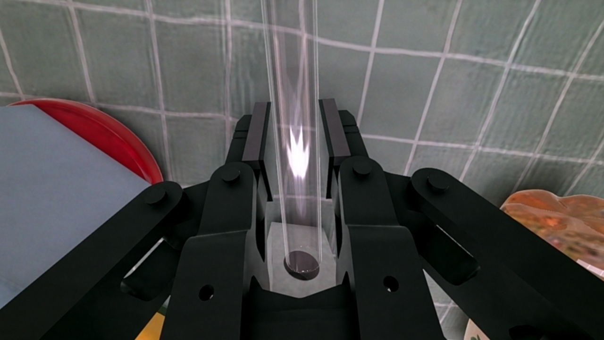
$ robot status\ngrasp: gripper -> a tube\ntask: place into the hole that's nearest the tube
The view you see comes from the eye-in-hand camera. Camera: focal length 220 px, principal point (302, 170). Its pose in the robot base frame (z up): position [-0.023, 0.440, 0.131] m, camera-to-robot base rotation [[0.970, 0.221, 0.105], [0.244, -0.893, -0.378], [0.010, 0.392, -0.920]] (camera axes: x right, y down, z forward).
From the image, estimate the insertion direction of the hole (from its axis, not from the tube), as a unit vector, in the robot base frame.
[0.00, -1.00, 0.00]

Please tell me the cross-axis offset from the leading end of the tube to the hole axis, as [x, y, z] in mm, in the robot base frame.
[-0.3, 0.0, 0.4]

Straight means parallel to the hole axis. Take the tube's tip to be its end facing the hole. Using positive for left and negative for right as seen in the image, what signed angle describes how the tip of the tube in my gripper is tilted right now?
-17°

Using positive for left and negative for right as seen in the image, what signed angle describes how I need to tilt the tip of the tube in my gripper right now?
17°

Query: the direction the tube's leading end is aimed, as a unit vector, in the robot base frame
[0.29, -0.96, 0.02]

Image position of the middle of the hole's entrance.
(301, 264)

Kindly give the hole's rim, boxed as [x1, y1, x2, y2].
[283, 250, 319, 280]

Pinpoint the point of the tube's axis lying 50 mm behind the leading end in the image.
(299, 177)

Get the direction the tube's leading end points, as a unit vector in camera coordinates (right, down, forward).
[0.05, 0.93, 0.37]

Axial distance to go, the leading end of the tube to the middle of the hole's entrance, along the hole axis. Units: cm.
0.39 cm

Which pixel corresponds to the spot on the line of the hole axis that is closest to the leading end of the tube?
(303, 259)

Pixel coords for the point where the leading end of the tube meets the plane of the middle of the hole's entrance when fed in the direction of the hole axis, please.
(302, 264)

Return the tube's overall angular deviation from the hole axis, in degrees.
17 degrees
